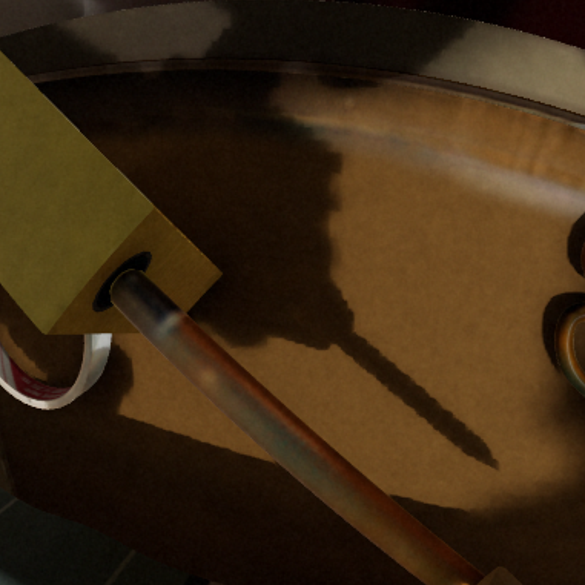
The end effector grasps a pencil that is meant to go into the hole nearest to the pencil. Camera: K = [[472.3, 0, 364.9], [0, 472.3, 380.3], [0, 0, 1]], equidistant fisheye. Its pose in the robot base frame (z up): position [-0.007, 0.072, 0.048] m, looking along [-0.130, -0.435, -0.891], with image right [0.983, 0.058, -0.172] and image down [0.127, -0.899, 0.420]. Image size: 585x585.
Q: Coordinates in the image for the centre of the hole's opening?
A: (122, 282)

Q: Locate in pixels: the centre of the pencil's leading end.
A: (121, 281)

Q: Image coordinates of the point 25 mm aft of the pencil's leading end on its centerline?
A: (221, 378)

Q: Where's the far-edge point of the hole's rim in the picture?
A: (129, 289)

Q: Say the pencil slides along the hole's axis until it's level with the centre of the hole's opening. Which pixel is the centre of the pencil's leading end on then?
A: (116, 276)

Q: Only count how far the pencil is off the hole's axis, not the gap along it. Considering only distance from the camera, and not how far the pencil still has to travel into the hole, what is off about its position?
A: It is too close to the camera

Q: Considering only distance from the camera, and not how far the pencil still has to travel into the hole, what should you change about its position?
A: Move it farther from the camera

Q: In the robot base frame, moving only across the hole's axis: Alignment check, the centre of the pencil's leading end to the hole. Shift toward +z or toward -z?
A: -z

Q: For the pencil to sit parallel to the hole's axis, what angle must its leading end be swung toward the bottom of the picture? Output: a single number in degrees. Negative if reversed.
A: -0.6

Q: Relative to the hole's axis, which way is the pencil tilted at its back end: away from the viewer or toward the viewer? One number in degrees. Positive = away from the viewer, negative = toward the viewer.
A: -9.0

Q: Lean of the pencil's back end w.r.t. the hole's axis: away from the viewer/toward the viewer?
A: Toward

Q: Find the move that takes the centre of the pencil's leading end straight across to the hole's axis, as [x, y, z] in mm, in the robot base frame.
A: [-1.9, -2.1, -3.8]

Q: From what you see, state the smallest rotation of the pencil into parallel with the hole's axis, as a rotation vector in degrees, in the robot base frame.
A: [4, 5, -6]

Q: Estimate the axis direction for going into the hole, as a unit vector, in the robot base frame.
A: [-0.75, 0.66, 0.00]
